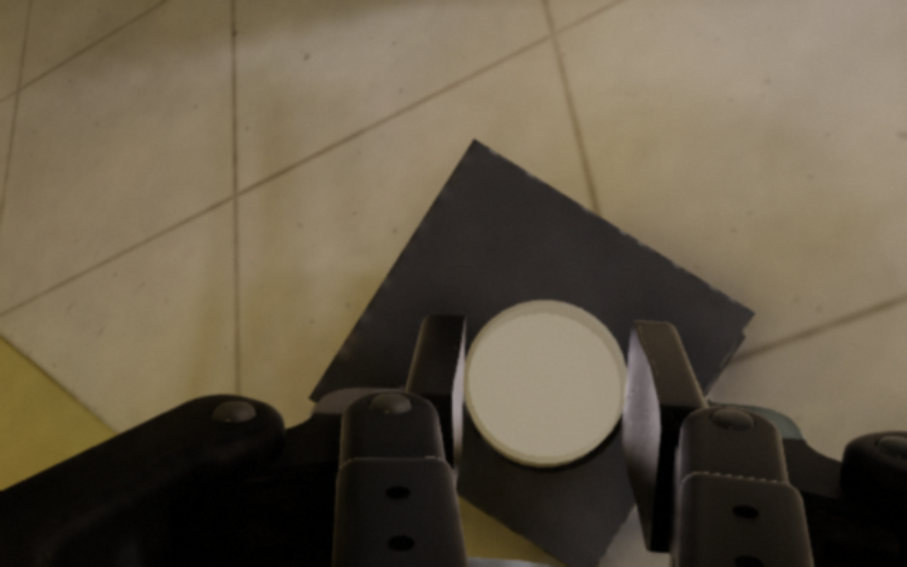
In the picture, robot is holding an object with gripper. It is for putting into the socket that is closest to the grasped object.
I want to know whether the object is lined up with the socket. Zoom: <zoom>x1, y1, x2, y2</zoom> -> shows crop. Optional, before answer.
<zoom>360, 250, 670, 560</zoom>
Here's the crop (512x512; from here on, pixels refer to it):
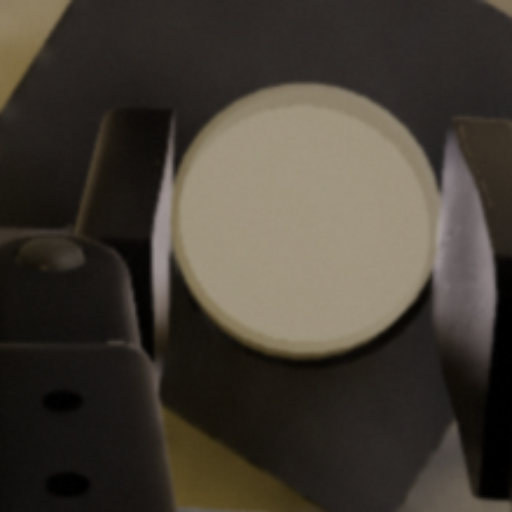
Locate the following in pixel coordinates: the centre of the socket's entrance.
[307, 229]
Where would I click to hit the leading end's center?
[301, 230]
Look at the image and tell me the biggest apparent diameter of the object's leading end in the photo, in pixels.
256 px
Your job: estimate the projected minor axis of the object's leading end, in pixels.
250 px
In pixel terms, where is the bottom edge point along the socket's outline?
[308, 369]
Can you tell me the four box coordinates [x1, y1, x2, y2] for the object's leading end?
[175, 106, 428, 358]
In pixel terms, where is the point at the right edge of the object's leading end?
[430, 230]
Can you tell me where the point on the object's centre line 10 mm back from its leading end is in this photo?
[304, 218]
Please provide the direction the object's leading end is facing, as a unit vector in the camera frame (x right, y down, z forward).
[0.05, 0.22, 0.97]
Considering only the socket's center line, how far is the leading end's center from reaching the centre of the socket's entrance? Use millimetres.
Hard to tell from nearly end-on: about 0 to 8 mm. A side view would settle it.
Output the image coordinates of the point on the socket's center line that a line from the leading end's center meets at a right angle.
[309, 231]
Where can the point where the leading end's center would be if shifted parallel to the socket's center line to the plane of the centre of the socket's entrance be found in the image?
[300, 229]
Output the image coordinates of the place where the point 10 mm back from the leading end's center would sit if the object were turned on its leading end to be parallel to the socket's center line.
[305, 233]
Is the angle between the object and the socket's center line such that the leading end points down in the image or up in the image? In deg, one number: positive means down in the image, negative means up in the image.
9
